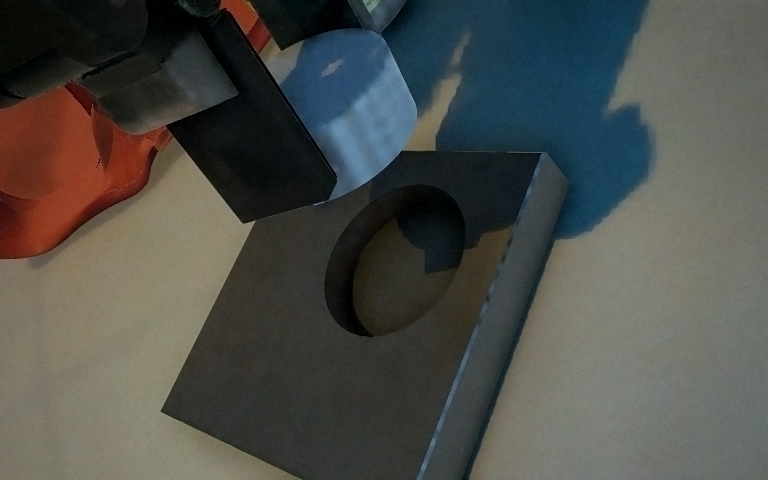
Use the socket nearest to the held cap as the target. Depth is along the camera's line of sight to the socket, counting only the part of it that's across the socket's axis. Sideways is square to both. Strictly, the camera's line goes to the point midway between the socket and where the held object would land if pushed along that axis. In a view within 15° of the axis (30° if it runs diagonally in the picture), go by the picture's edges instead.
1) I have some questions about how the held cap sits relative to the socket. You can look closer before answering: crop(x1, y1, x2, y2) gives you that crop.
crop(210, 0, 680, 470)
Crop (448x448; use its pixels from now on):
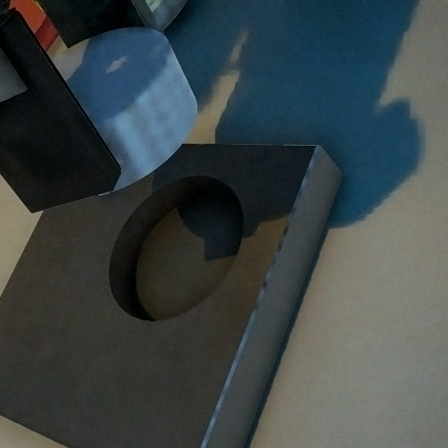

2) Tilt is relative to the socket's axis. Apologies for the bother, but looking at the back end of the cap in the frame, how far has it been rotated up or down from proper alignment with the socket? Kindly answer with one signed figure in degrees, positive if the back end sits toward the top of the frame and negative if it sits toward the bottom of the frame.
+15°

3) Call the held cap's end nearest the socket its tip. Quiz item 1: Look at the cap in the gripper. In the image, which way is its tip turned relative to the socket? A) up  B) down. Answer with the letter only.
B

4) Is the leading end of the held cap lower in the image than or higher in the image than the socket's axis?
Higher

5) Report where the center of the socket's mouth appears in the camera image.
[172, 245]

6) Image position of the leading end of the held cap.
[116, 135]

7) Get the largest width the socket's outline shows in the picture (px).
163 px

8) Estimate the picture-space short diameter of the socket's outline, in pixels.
111 px

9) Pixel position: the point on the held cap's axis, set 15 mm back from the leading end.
[85, 83]

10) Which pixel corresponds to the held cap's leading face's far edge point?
[82, 109]

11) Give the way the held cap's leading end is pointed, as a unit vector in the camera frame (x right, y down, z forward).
[0.40, 0.67, 0.63]

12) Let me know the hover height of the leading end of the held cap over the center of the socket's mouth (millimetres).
30.5 mm

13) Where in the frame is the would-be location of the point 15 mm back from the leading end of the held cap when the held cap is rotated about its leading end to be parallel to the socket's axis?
[73, 96]

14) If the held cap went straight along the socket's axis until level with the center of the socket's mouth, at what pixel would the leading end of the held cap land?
[190, 202]
